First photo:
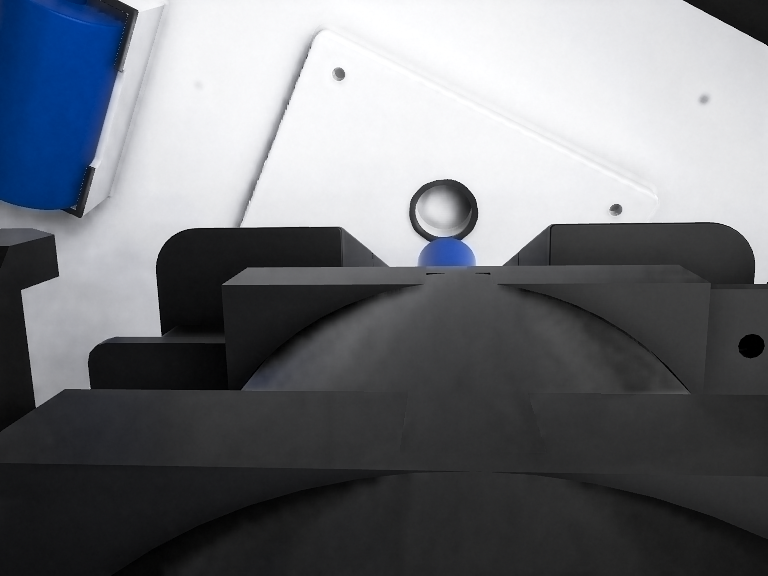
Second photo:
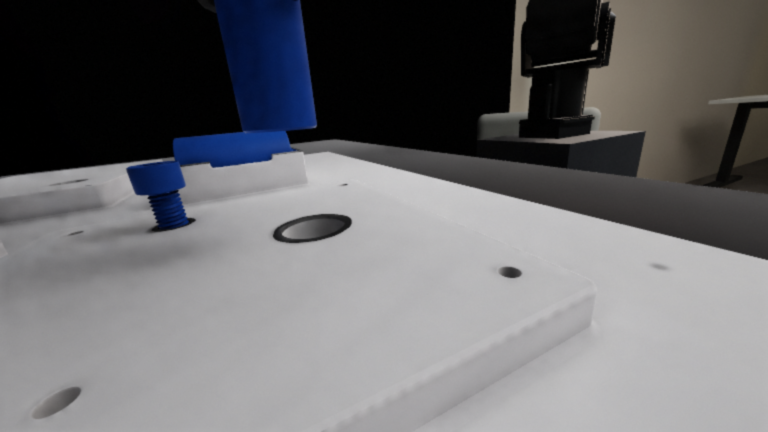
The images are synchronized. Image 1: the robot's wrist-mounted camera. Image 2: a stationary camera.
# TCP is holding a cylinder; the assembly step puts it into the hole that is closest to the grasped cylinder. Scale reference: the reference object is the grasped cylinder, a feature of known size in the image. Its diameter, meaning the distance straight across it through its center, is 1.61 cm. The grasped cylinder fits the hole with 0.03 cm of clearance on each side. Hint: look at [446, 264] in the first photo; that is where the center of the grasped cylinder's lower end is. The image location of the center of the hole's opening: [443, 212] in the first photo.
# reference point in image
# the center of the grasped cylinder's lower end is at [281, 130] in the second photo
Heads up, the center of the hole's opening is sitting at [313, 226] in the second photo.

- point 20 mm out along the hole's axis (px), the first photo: [441, 237]
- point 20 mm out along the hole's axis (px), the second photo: [300, 152]
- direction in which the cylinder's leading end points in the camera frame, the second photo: [0.07, 0.94, 0.33]
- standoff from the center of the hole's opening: 25.9 mm
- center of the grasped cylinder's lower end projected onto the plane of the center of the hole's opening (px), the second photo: [301, 234]
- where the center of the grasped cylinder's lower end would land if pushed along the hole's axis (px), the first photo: [448, 228]
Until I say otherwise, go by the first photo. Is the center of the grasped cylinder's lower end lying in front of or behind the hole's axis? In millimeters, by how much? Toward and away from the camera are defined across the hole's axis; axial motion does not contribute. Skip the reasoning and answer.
5.3 mm behind
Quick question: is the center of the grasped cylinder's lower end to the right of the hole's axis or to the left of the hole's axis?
right
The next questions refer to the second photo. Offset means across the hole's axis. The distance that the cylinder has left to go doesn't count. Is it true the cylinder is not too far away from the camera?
Yes
